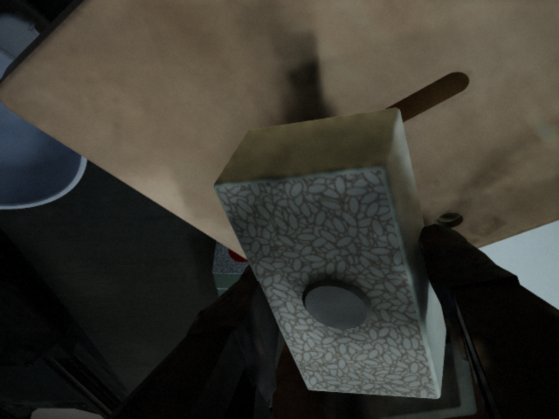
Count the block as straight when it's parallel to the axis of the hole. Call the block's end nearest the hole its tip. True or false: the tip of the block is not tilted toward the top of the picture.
True

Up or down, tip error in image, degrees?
Down 15°

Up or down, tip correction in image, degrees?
Up 15°

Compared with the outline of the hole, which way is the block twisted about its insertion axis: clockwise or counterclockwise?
It's twisted clockwise.

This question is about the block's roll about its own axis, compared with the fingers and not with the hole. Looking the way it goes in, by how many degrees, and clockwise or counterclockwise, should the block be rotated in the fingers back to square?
It should be rotated 12° counterclockwise back to square.

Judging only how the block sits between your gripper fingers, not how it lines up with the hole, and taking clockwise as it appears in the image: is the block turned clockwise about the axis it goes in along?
Yes

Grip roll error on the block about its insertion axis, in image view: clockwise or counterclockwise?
clockwise

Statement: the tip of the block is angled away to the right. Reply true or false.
false

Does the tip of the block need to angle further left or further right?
Further right

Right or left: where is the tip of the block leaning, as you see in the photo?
left
